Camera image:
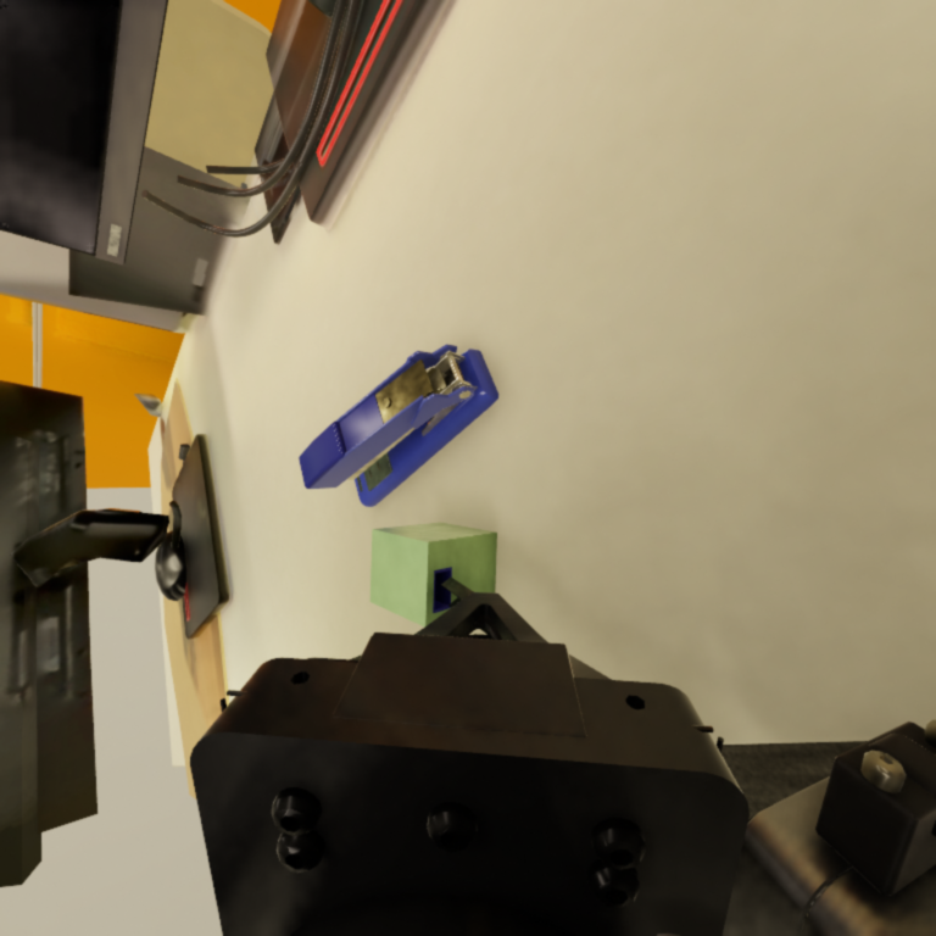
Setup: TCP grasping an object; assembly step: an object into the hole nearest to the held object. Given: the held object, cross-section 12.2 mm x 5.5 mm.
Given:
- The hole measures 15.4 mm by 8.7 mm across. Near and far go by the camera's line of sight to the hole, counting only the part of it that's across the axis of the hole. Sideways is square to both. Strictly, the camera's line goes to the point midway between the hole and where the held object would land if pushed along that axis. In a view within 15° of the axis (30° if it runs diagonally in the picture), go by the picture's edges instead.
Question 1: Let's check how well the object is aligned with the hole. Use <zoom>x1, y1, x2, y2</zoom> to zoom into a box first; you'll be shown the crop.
<zoom>370, 510, 500, 640</zoom>
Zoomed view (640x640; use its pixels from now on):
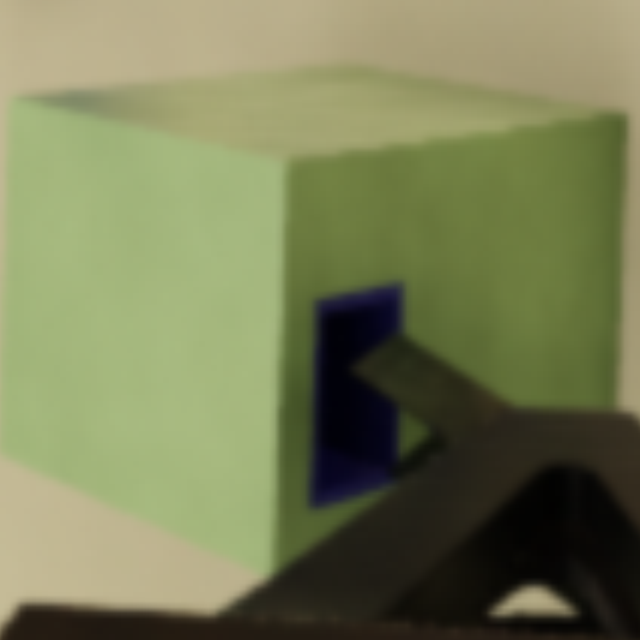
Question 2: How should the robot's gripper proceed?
Swing the object's rear end 11.0 degrees toward the top of the picture, pivoting on its leading end. Roll it 29.5 degrees clockwise, as seen from its rear end. Then guide it straight in.
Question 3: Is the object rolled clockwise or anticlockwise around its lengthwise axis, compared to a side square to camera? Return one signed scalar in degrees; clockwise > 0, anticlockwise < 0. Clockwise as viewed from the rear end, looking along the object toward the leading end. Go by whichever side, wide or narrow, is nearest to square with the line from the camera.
26.2
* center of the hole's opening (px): (357, 394)
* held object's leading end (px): (393, 402)
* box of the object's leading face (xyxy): [348, 330, 435, 474]
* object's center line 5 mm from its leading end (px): (429, 427)
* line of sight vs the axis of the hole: 45.3 degrees
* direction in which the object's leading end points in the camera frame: [-0.64, -0.19, 0.75]
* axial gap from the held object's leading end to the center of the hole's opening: 4.0 mm
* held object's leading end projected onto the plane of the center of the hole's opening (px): (361, 391)
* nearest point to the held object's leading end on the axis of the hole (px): (389, 405)
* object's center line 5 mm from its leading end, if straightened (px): (434, 416)
